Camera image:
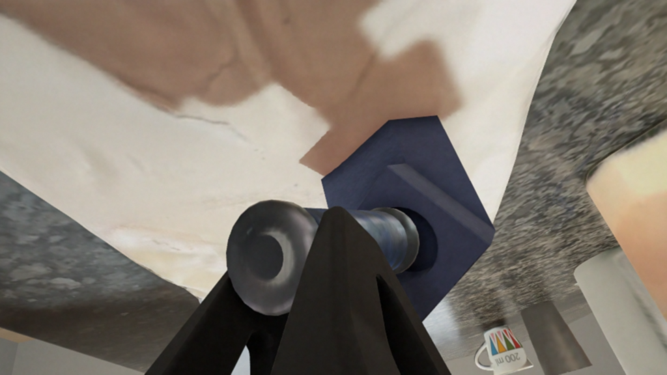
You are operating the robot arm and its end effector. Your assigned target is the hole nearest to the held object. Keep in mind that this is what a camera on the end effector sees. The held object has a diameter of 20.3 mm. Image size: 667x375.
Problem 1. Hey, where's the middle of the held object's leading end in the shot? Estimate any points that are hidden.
x=387, y=240

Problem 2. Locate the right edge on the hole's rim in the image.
x=438, y=249

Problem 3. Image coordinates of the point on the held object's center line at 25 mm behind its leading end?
x=350, y=245

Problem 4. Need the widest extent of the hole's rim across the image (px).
79

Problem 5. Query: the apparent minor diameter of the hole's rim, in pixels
71

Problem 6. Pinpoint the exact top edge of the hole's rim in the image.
x=399, y=206

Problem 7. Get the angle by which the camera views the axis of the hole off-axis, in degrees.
21

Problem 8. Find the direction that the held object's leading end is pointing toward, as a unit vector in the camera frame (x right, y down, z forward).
[0.49, 0.07, 0.87]

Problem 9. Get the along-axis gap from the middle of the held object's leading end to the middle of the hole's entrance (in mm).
4.8

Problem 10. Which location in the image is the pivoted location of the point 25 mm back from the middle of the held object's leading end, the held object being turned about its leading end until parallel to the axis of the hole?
x=356, y=261

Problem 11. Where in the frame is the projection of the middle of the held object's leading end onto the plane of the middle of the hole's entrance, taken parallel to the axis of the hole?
x=392, y=237

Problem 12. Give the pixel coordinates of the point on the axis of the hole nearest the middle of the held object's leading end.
x=394, y=248

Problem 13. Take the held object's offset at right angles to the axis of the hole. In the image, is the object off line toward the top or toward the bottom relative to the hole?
Toward the top

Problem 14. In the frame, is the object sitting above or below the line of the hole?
Above

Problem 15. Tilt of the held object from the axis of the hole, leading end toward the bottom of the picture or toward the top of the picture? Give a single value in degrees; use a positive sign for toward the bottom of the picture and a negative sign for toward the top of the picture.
9

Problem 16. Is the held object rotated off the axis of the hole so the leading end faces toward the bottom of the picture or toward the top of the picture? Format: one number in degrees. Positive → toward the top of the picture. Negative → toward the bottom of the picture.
-9

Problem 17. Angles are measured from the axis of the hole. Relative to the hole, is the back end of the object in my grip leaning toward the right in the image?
No

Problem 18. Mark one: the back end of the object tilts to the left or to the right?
left
